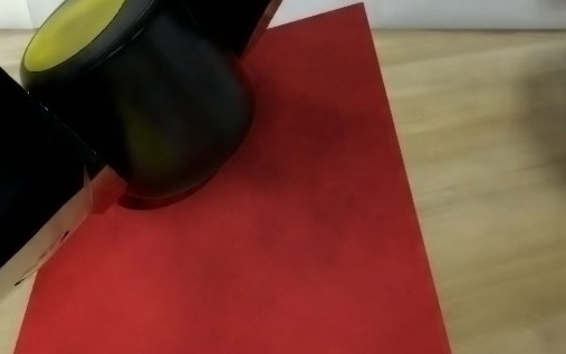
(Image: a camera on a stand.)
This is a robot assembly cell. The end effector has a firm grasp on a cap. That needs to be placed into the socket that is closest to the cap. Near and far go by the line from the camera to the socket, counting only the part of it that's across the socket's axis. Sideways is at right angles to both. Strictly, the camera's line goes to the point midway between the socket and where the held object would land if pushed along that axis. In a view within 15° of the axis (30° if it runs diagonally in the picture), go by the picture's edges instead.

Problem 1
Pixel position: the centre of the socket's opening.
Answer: (159, 136)

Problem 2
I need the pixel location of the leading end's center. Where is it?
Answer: (173, 124)

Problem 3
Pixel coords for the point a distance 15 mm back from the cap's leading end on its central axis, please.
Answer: (129, 68)

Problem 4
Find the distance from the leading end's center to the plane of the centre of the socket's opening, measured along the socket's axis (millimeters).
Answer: 8.2

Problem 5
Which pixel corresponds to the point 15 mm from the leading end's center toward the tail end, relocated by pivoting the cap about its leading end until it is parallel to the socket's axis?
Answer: (135, 70)

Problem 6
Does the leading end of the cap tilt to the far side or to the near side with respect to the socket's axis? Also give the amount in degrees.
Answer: 6° to the near side

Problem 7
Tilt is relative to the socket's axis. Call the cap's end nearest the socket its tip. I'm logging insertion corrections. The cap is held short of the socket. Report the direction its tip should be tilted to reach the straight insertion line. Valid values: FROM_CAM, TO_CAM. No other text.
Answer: FROM_CAM

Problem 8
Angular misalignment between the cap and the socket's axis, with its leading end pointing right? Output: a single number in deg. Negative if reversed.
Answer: 2

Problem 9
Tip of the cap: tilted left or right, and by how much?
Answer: Right by 2°

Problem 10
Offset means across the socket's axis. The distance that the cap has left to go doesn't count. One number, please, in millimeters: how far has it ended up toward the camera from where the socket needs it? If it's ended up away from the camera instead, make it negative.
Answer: +7.9 mm

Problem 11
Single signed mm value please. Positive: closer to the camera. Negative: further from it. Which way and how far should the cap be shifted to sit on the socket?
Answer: -7.9

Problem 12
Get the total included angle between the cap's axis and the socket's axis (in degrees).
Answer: 6
